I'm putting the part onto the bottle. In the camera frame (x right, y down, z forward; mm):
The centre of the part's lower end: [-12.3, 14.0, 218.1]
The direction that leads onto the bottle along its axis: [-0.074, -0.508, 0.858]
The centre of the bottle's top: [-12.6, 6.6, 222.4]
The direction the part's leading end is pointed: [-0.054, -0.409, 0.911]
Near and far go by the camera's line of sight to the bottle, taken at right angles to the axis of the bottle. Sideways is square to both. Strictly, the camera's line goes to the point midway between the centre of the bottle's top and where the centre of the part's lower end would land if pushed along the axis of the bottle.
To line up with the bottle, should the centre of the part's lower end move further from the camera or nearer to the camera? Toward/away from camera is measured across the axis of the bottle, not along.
nearer
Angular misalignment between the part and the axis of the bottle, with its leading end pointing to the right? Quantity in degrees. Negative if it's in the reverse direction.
1
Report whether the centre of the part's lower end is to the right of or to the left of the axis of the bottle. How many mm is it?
left, 0.2 mm
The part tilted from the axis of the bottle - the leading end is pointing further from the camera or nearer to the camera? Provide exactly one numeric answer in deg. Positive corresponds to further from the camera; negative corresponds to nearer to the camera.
6
